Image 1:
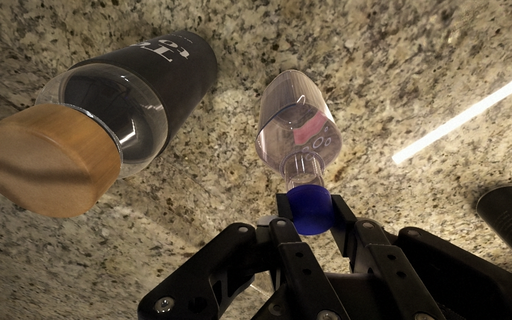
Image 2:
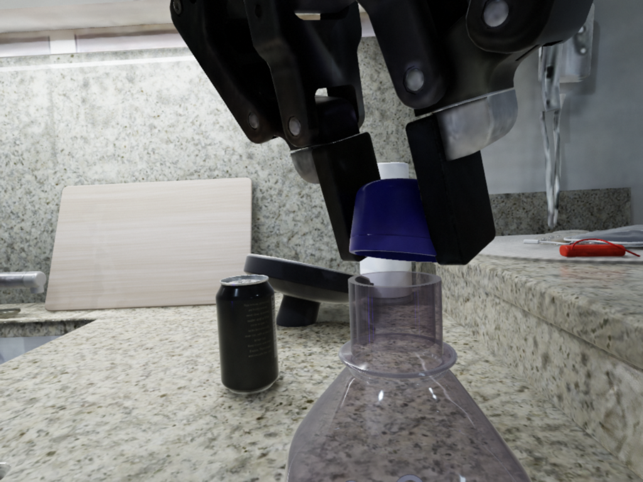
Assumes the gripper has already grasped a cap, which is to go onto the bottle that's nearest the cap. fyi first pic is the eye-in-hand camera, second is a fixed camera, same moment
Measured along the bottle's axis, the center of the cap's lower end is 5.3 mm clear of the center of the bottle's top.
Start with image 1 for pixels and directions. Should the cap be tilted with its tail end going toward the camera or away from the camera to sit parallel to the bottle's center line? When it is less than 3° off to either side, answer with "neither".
Toward

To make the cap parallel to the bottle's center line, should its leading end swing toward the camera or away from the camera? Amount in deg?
13° away

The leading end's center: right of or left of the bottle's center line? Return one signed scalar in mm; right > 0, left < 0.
0

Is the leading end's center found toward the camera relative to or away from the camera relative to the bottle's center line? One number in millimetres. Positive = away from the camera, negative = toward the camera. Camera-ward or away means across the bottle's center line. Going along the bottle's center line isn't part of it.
6
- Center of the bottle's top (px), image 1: (304, 186)
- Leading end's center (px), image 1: (306, 198)
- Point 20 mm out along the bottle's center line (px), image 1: (308, 207)
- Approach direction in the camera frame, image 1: [0.06, -0.53, 0.84]
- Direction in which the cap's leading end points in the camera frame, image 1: [0.03, -0.71, 0.70]
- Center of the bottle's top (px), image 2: (393, 278)
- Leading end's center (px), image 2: (400, 256)
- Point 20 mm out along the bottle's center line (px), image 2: (391, 205)
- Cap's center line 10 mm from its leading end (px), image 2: (403, 222)
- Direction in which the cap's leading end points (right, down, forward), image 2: [-0.10, 0.99, -0.11]
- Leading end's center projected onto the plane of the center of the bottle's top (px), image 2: (401, 275)
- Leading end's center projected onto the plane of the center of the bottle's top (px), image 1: (306, 193)

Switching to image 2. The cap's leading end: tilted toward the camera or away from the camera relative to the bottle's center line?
Toward

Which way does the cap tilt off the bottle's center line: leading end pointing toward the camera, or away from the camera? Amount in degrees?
12° toward
